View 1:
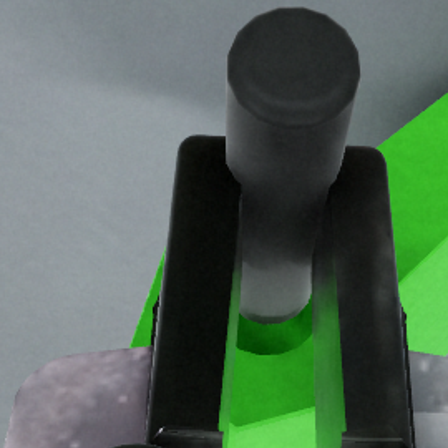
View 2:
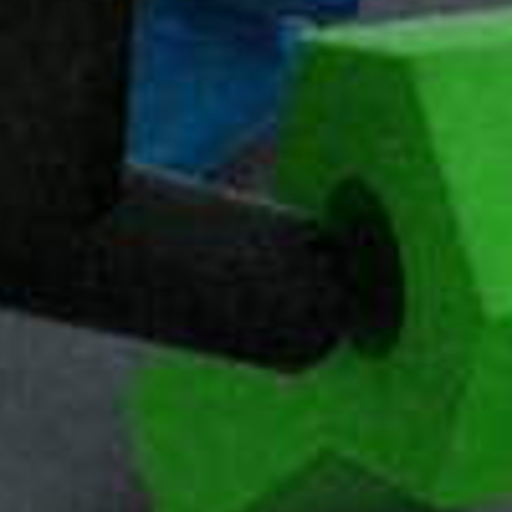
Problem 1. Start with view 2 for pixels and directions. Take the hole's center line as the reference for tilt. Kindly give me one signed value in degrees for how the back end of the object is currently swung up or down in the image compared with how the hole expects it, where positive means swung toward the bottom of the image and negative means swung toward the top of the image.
-20°
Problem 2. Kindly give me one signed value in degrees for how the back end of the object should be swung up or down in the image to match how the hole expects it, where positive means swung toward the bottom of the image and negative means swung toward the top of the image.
+20°
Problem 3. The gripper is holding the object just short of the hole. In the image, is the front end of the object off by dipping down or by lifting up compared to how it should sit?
down
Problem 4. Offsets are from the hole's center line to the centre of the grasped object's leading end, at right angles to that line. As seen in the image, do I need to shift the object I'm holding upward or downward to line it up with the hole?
upward
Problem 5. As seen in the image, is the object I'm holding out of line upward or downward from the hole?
downward
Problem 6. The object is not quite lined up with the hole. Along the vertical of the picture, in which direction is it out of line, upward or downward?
Downward
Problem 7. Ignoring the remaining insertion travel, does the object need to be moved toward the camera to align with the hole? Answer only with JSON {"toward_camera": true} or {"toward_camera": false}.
{"toward_camera": true}
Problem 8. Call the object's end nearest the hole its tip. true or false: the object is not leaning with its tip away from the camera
false
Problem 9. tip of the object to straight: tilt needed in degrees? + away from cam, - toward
-15°
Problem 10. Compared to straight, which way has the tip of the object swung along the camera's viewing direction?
Away from the camera
